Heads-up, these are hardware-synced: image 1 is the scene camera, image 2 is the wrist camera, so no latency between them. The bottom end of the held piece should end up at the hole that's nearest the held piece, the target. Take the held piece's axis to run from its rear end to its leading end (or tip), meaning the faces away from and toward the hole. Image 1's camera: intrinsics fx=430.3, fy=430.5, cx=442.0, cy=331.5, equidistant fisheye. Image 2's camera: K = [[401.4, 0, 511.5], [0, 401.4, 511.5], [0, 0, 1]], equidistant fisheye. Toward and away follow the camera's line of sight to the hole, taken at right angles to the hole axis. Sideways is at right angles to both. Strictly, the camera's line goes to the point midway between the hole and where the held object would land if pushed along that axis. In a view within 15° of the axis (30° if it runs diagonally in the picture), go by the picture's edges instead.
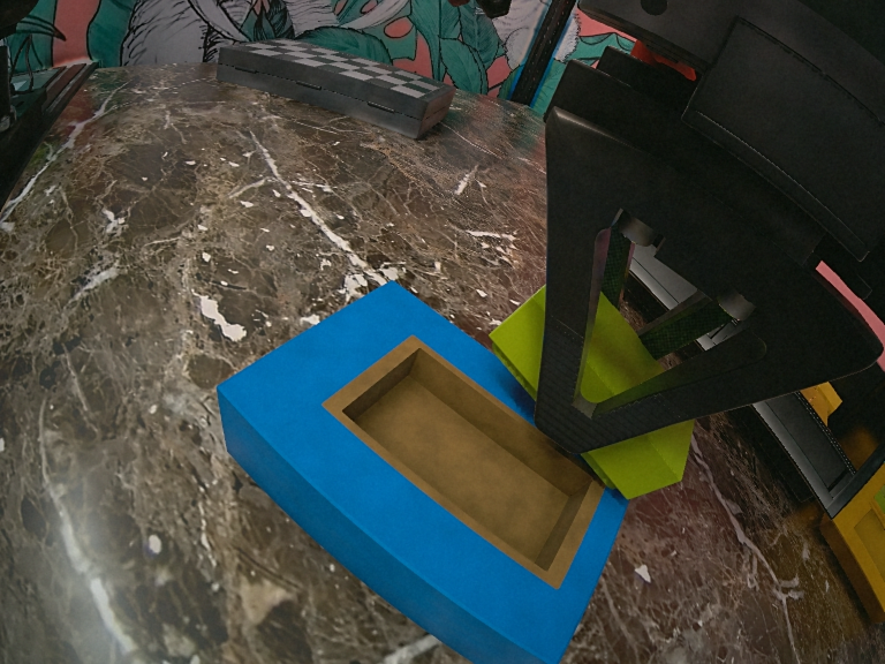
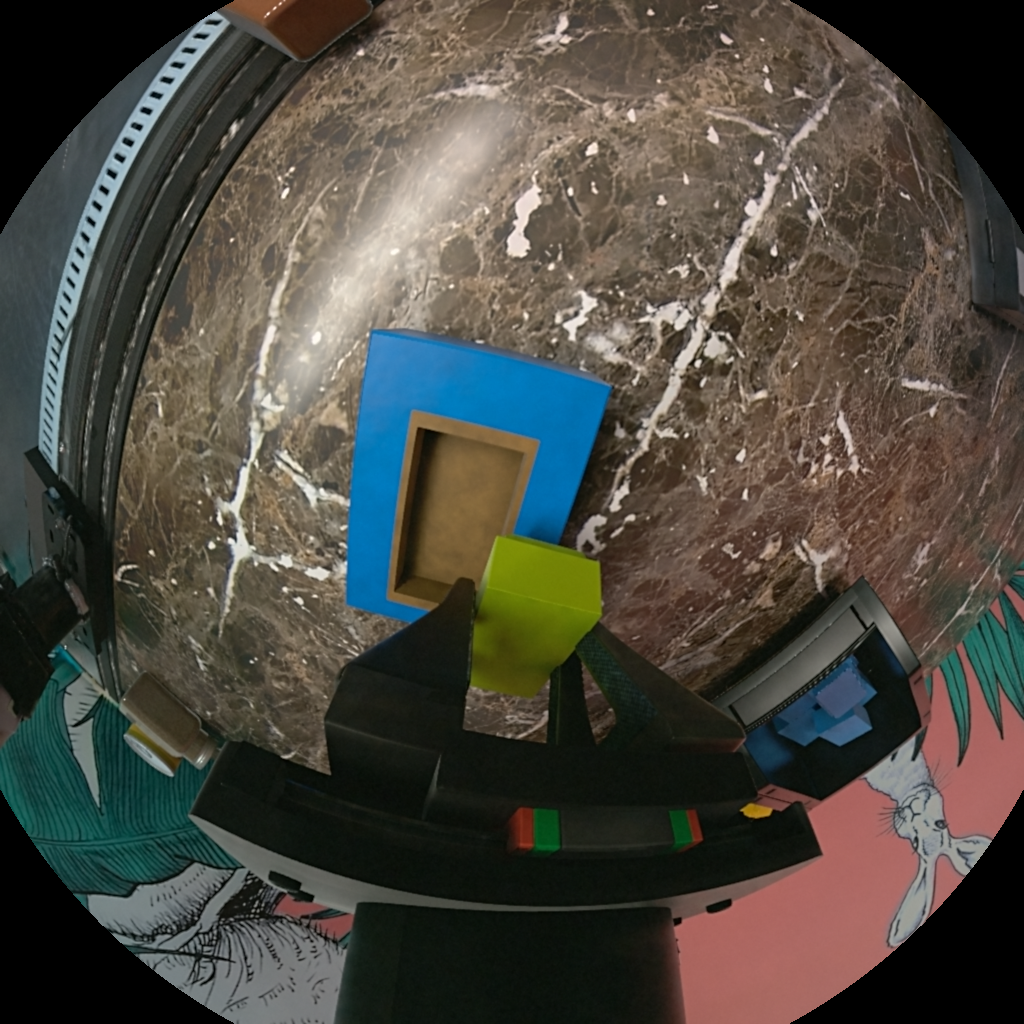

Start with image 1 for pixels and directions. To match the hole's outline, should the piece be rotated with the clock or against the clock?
against
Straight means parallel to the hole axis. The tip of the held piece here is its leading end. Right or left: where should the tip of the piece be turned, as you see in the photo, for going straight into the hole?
right
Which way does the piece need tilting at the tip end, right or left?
Right
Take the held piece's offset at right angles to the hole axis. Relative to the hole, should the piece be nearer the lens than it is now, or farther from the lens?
Nearer
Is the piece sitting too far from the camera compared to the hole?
Yes
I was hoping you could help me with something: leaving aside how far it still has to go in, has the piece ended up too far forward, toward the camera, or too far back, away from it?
back
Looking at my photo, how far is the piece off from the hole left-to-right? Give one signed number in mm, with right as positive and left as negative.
+11.4 mm
